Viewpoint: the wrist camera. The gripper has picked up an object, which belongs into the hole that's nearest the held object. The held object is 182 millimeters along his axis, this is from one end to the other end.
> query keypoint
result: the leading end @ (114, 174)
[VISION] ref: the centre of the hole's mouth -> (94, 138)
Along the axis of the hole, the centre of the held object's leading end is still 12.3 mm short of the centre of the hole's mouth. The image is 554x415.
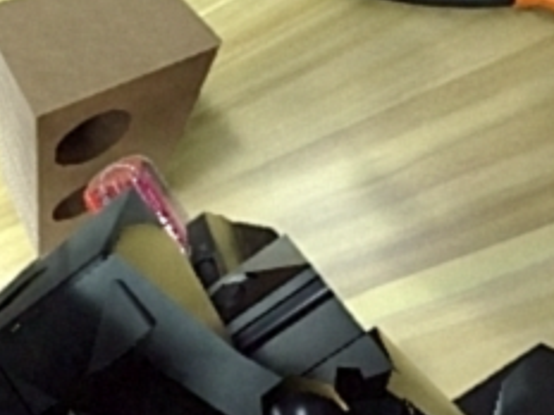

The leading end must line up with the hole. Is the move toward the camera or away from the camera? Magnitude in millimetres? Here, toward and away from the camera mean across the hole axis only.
1.7 mm toward

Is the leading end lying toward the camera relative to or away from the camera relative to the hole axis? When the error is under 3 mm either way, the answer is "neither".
neither

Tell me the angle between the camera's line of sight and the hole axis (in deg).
65

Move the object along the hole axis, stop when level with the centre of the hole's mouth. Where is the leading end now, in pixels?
(93, 141)
